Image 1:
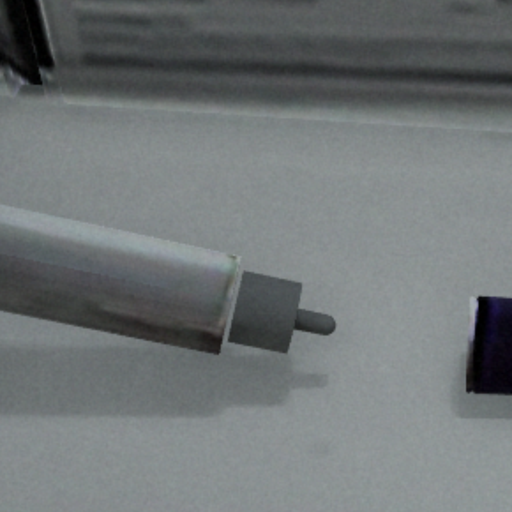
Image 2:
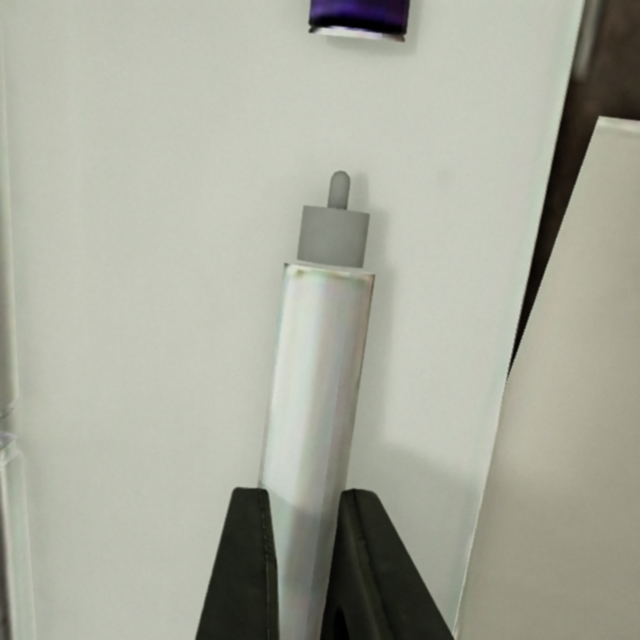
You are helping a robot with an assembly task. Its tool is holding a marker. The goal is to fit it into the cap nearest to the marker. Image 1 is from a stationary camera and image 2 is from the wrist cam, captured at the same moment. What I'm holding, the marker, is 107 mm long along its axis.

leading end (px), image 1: (336, 327)
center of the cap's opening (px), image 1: (468, 344)
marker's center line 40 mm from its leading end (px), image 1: (7, 258)
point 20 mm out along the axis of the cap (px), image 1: (315, 337)
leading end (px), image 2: (341, 170)
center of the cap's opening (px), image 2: (356, 37)
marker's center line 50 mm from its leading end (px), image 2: (296, 519)
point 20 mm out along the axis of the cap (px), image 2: (340, 188)
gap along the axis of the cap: 17.1 mm
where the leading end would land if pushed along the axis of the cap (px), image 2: (355, 37)
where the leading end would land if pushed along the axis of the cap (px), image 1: (468, 333)
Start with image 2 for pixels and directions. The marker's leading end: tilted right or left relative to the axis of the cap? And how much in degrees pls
right, 1°
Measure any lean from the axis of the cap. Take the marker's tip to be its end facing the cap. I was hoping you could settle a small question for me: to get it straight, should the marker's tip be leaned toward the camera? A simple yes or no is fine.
Yes
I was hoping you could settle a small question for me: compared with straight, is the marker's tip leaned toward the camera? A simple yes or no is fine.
No
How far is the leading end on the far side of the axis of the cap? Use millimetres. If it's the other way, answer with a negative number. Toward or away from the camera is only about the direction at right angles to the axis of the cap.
-2.4
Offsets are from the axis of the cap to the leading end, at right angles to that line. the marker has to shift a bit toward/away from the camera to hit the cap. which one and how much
away, 2.4 mm
